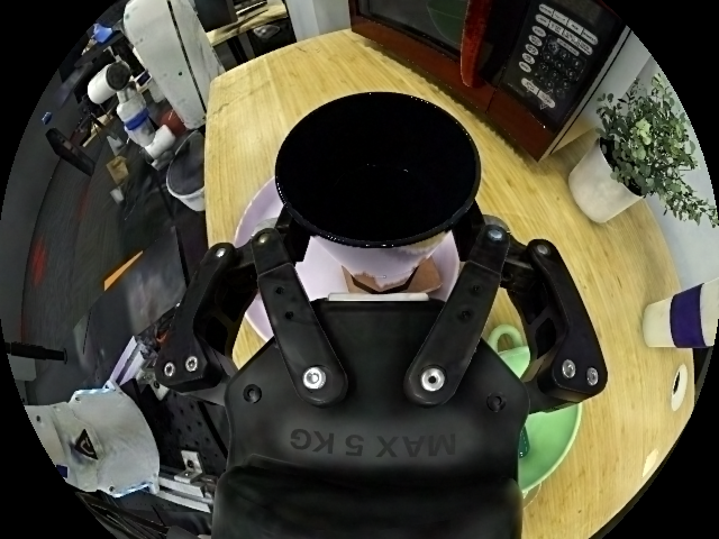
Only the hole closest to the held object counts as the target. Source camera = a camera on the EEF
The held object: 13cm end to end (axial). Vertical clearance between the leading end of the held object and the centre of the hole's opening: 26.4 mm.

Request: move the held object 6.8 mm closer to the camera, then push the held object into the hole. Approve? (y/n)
No. That move goes the wrong way. Shift the held object 6.8 mm farther from the camera. Then slide it straight in.
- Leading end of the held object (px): (382, 259)
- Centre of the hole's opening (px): (382, 261)
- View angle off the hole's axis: 17°
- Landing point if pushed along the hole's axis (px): (382, 268)
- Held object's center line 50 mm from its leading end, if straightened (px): (381, 236)
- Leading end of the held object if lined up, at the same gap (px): (382, 252)
